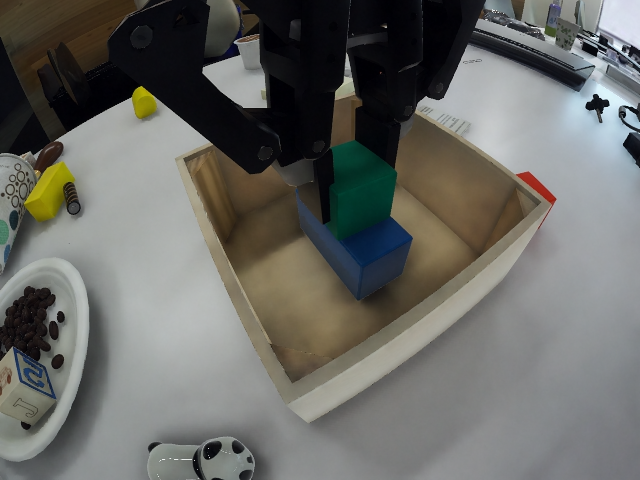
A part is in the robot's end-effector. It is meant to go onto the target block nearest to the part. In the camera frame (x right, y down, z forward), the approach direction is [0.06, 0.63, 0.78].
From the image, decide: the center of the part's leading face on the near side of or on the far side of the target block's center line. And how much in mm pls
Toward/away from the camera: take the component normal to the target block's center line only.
0.6 mm to the far side

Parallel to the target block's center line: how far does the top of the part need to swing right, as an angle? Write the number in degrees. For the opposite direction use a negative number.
0

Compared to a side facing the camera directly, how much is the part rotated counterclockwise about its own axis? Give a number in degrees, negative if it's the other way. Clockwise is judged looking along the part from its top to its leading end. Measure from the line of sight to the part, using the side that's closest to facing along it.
32

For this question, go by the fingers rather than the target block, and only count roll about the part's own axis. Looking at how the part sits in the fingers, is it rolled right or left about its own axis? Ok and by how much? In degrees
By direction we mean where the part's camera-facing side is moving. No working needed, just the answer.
5 degrees left

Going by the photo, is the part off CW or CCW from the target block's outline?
It's off 3° CW.

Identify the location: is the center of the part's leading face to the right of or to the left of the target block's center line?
left

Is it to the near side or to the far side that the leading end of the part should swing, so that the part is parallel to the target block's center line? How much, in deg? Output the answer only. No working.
0 degrees
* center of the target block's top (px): (350, 210)
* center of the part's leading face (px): (348, 208)
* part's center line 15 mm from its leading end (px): (348, 185)
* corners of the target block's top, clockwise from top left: (293, 188), (340, 168), (414, 237), (362, 268)
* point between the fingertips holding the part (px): (345, 194)
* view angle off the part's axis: 44 degrees
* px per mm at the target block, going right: 2.1

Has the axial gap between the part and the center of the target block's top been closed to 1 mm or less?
yes
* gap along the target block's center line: 0.7 mm
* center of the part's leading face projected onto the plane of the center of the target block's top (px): (348, 209)
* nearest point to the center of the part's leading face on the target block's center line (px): (350, 209)
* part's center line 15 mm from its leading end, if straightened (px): (348, 185)
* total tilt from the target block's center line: 1 degree
